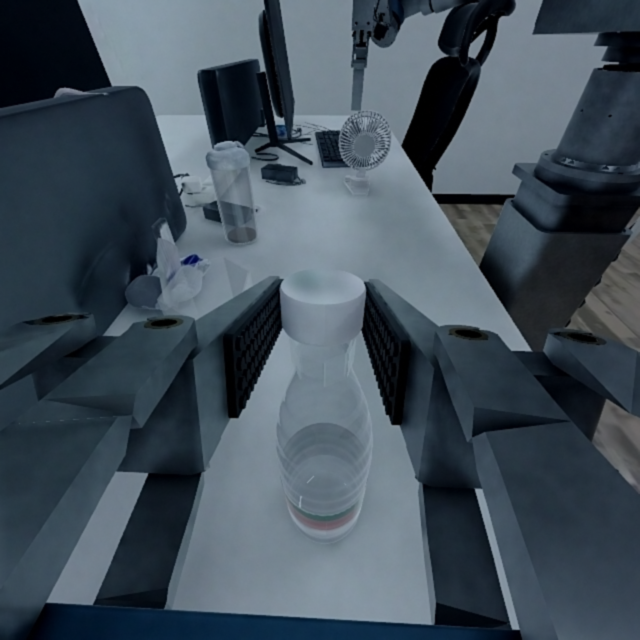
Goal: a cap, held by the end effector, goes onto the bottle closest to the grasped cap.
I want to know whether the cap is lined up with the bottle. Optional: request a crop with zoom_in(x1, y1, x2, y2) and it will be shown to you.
zoom_in(280, 240, 430, 390)
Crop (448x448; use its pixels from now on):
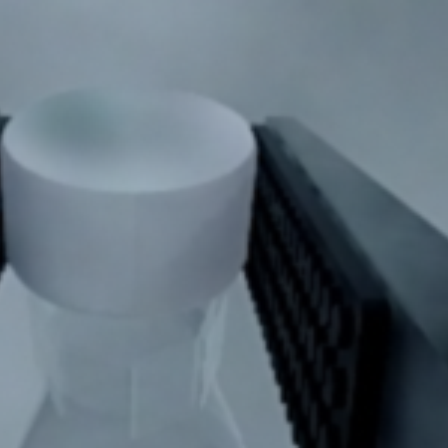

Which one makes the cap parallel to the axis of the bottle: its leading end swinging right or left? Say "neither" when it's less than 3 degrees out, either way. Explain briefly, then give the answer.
Leading end at [125, 254]
10 mm back along its center line: [127, 190]
If it were straight, that would be at [125, 198]
The difference has a component of 1.4 px right
At about 7.55 px/mm, that's 1.4 / 7.55 = 0.2 mm
Its back end leans asin(0.2 / 10) = 1° that way, so its leading end points left
Final answer: neither

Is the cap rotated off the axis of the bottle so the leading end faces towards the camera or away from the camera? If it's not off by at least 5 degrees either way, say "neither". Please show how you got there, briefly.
Leading end at [125, 254]
10 mm back along its center line: [127, 190]
If it were straight, that would be at [125, 198]
The difference has a component of 9.2 px away from the camera
At about 4.81 px/mm, that's 9.2 / 4.81 = 1.9 mm
Its back end leans asin(1.9 / 10) = 11° that way, so its leading end points towards the camera
Final answer: towards

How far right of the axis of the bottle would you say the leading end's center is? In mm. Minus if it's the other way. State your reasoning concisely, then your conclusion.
Leading end at [125, 254], bottle at [126, 291]
Gap along the axis ≈ 4.4 mm
Pushed straight on, it lands at [125, 276]
Its miss has a component of 1.1 px left
Scale that way ≈ 7.1 px/mm
Offset = 1.1 / 7.1 = 0.2 mm
Final answer: -0.2

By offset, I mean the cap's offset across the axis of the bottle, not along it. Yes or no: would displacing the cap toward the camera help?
Yes
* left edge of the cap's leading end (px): [7, 252]
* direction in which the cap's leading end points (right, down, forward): [-0.02, 0.86, 0.52]
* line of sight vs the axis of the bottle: 44 degrees
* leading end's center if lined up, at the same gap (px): [126, 269]
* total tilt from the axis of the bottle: 11 degrees
